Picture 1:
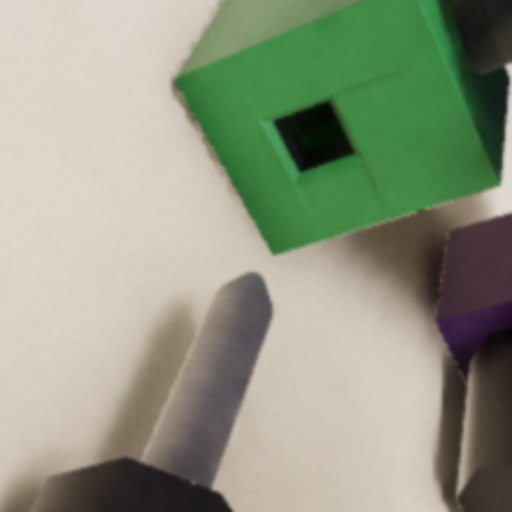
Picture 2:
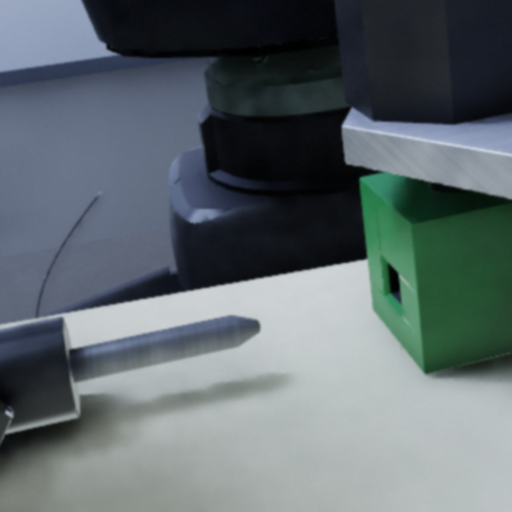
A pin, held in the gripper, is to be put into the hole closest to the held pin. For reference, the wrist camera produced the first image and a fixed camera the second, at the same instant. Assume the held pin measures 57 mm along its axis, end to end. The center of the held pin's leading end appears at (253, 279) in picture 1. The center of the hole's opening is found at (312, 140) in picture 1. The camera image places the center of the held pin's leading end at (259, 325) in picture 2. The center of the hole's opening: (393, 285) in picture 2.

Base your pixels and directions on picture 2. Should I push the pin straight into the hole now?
Not yet. Move the pin 2 mm up in the image. Then guide it straight in.

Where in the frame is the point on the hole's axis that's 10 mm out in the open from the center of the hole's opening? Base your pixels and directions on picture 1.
(292, 191)

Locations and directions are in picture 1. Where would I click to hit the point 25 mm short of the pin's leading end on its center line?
(167, 495)

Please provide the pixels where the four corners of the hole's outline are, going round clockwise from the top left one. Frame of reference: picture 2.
(384, 260), (398, 274), (402, 311), (388, 295)

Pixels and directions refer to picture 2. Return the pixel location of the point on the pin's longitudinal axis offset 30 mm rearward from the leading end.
(67, 367)

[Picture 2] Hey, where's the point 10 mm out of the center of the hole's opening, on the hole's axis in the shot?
(333, 298)

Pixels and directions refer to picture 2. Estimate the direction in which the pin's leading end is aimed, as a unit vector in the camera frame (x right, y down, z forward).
[0.97, -0.17, 0.14]

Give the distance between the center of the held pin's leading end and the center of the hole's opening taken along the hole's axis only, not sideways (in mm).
22 mm

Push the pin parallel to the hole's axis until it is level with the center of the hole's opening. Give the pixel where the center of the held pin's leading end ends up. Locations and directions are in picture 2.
(395, 294)

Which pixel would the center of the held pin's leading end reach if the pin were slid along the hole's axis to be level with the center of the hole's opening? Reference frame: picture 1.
(304, 151)

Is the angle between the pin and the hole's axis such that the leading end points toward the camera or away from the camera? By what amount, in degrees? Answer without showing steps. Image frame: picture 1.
Away, 0.6°
